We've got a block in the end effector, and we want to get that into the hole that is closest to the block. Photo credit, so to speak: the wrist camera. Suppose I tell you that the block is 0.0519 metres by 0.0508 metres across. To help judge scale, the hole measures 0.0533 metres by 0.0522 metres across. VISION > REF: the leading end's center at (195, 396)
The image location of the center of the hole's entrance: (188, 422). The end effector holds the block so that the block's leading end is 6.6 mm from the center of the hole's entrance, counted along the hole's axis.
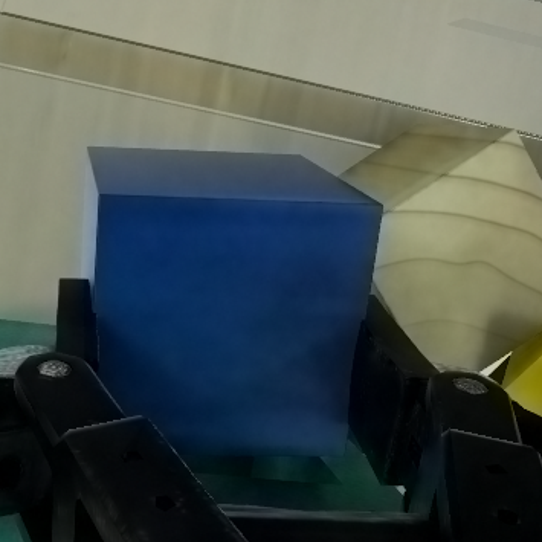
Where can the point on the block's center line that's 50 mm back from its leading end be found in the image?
(215, 180)

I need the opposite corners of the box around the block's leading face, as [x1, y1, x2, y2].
[77, 348, 345, 457]

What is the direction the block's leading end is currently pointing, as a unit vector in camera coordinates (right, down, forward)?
[-0.05, 0.96, 0.29]

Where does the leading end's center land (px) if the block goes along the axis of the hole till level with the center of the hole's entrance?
(190, 423)

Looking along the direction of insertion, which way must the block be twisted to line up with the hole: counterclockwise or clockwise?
counterclockwise

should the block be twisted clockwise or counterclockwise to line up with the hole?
counterclockwise

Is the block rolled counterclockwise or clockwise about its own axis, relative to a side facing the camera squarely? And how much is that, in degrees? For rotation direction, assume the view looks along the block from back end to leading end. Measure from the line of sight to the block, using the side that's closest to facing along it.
Counterclockwise, 12°

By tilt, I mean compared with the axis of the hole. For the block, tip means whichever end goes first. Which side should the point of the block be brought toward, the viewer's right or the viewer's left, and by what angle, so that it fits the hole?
The viewer's left, 4°

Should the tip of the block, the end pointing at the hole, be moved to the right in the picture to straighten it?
No

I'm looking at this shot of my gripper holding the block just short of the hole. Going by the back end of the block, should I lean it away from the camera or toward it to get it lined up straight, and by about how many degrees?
Away from the camera, 8°

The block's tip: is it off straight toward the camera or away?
Away, by 8°.
